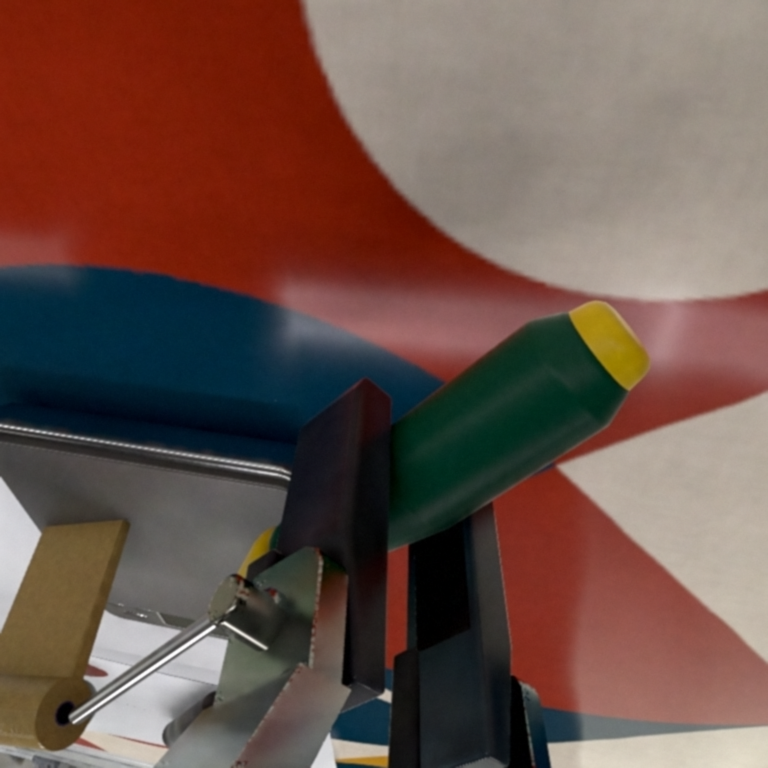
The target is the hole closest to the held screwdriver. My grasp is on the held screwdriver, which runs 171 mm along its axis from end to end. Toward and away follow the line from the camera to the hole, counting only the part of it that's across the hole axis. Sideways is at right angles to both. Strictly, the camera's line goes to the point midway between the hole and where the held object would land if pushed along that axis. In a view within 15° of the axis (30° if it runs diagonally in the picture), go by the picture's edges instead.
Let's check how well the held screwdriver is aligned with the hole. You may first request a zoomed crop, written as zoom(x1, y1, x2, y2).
zoom(20, 628, 160, 768)
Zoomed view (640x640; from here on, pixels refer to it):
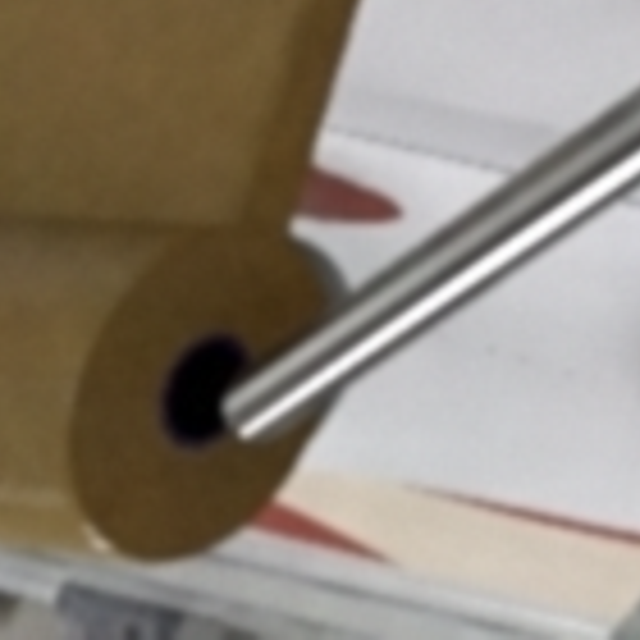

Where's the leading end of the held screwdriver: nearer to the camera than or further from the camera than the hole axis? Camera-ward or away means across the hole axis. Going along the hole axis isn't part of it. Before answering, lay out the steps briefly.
Leading end at (252, 407), hole at (206, 391)
Gap along the axis ≈ 6.1 mm
Pushed straight in, it lands at (182, 400)
Its miss has a component of 21.1 px nearer to the camera
Scale that way ≈ 13.85 px/mm
Offset = 21.1 / 13.85 = 1.5 mm
Final answer: Nearer

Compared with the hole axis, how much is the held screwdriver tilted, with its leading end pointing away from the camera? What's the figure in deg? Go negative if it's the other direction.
16

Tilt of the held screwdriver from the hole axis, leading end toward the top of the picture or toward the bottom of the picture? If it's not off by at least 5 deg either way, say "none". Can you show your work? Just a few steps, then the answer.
Leading end at (252, 407)
30 mm back along its center line: (539, 206)
If it were straight, that would be at (632, 443)
The difference has a component of 226.0 px toward the top of the picture
At about 20.94 px/mm, that's 226.0 / 20.94 = 10.8 mm
Its rear end leans asin(10.8 / 30) = 21° that way, so its leading end points toward the bottom of the picture
Final answer: Down
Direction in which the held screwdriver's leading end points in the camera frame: [-0.72, 0.57, 0.40]
